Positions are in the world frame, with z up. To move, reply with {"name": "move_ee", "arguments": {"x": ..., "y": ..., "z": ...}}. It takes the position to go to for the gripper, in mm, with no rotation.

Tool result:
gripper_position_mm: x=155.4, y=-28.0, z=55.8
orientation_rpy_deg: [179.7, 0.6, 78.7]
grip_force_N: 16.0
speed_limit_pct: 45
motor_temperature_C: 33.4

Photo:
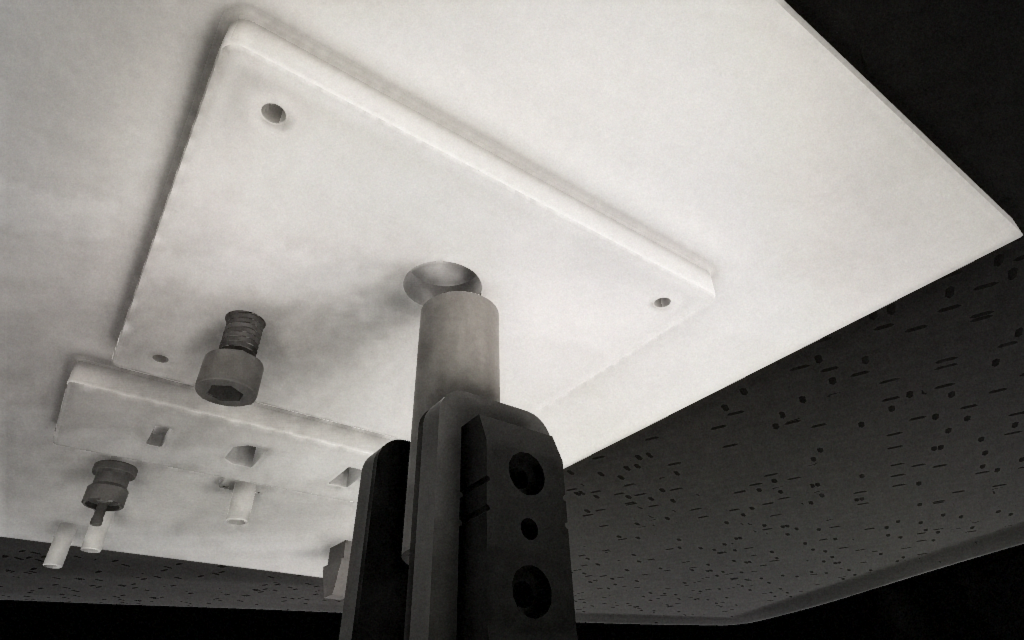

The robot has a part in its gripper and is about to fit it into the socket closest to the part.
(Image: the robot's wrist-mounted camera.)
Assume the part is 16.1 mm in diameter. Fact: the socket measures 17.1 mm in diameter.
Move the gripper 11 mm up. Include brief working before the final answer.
Now at x=155.4, y=-28.0, z=55.8
Move by x=0.0, y=0.0, z=11.0
x: 155.4 + 0.0 = 155.4
y: -28.0 + 0.0 = -28.0
z: 55.8 + 11.0 = 66.8
Final answer: {"name": "move_ee", "arguments": {"x": 155.4, "y": -28.0, "z": 66.8}}
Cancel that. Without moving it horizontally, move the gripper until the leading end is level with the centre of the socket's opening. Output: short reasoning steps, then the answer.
Now at x=155.4, y=-28.0, z=55.8
Move by x=0.0, y=0.0, z=-10.6
x: 155.4 + 0.0 = 155.4
y: -28.0 + 0.0 = -28.0
z: 55.8 - 10.6 = 45.2
Final answer: {"name": "move_ee", "arguments": {"x": 155.4, "y": -28.0, "z": 45.2}}
